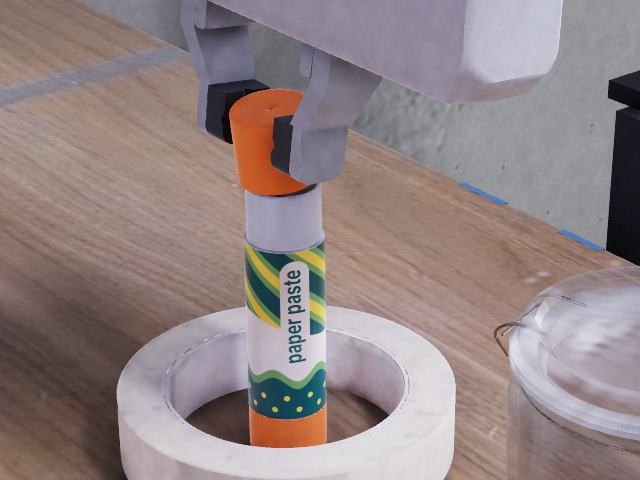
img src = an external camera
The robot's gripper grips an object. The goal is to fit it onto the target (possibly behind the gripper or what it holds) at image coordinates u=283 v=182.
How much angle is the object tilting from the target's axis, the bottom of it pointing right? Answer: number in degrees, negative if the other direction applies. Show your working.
Bottom at [279, 174]
20 mm back along its center line: [272, 118]
If it were straight, that would be at [278, 116]
The difference has a component of 6.0 px left
At about 3.19 px/mm, that's 6.0 / 3.19 = 1.9 mm
Its rear end leans asin(1.9 / 20) = 5° that way, so its bottom points right
Answer: +5
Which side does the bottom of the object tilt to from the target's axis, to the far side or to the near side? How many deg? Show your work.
If it were straight, the object would be seen about 66° from end-on
It's seen about 61° from end-on
Its rear end leans 66 - 61 = 5° to the near side, so its bottom points to the far side
Answer: far side, 5 degrees
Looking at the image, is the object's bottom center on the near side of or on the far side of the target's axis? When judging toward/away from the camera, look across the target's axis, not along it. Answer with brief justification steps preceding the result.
Bottom at [279, 174], target at [283, 182]
Gap along the axis ≈ 2.1 mm
Pushed straight on, it lands at [279, 180]
Its miss has a component of 2.0 px to the far side
Scale that way ≈ 1.28 px/mm
Offset = 2.0 / 1.28 = 1.6 mm
Answer: far side
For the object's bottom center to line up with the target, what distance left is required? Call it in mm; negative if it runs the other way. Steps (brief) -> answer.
Bottom at [279, 174], target at [283, 182]
Gap along the axis ≈ 2.1 mm
Pushed straight on, it lands at [279, 180]
Its miss has a component of 3.4 px left
Scale that way ≈ 3.13 px/mm
Offset = 3.4 / 3.13 = 1.1 mm
Answer: -1.1
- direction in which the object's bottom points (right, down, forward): [0.10, 0.85, 0.52]
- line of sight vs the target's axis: 66 degrees
